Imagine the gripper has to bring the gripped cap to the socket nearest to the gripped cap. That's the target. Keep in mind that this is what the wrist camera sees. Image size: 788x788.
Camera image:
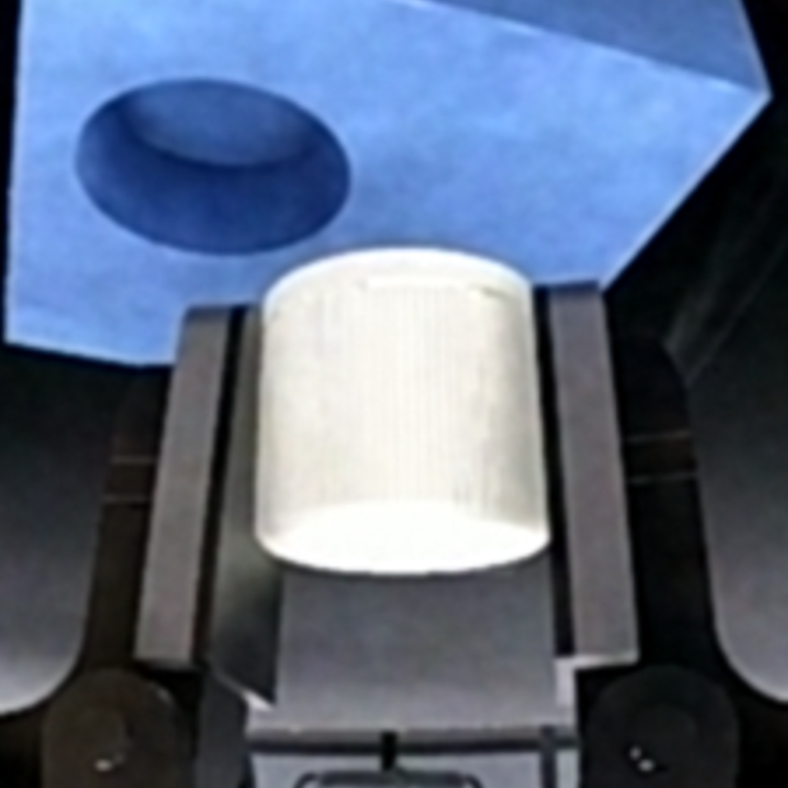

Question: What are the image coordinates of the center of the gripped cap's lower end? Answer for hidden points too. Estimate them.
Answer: (402, 311)
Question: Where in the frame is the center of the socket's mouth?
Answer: (211, 176)
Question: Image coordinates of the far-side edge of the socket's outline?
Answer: (215, 255)
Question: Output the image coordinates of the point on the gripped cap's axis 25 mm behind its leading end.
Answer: (404, 545)
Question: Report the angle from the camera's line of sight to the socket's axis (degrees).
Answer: 52 degrees
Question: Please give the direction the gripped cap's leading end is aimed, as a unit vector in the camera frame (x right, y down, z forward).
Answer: [-0.01, -0.88, 0.47]
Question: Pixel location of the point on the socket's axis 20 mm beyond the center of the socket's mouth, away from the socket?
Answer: (193, 326)
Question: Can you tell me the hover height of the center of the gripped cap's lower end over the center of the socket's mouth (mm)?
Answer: 17.2 mm
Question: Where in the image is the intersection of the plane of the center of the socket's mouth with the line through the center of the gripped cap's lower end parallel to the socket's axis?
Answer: (401, 183)
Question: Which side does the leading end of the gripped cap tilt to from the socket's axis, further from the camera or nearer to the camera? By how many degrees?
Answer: Nearer, 7 degrees
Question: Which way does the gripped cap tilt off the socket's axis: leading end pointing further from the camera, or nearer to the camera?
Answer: Nearer
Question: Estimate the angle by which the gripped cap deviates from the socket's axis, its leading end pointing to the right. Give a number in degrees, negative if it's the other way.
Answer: -1
